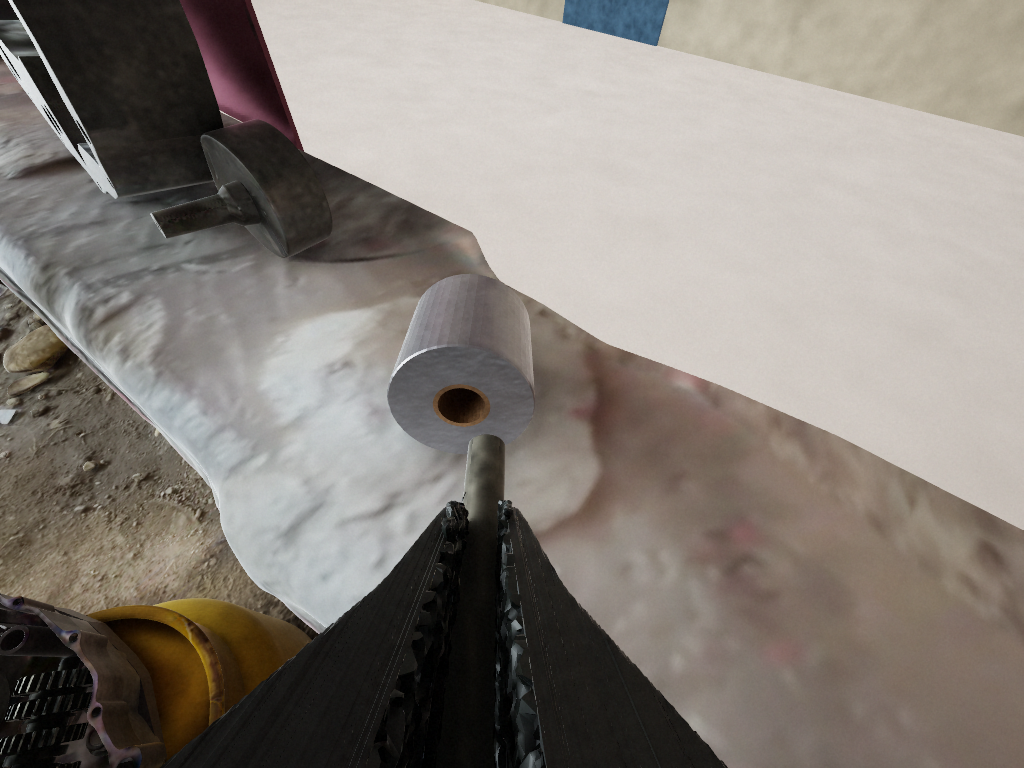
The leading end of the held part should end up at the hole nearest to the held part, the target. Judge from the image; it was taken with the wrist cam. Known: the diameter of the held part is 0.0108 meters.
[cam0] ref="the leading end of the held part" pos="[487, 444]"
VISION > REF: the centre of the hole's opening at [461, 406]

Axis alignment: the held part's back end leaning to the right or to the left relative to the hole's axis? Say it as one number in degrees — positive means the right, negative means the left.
0

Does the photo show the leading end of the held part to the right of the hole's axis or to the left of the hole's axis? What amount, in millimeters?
9.0 mm right

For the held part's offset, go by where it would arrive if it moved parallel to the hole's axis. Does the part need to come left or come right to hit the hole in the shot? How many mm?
Left, 9.0 mm

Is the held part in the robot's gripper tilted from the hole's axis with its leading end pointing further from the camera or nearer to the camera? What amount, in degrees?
4° nearer

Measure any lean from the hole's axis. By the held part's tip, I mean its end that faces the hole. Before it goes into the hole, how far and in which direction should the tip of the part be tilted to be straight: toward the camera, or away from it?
4° away from the camera
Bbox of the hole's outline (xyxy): [437, 388, 485, 423]
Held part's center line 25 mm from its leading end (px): [482, 523]
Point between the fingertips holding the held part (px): [481, 524]
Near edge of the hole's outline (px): [462, 388]
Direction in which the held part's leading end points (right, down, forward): [0.01, -0.69, 0.73]
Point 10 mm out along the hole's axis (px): [458, 428]
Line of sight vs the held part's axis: 52°
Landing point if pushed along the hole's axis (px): [489, 409]
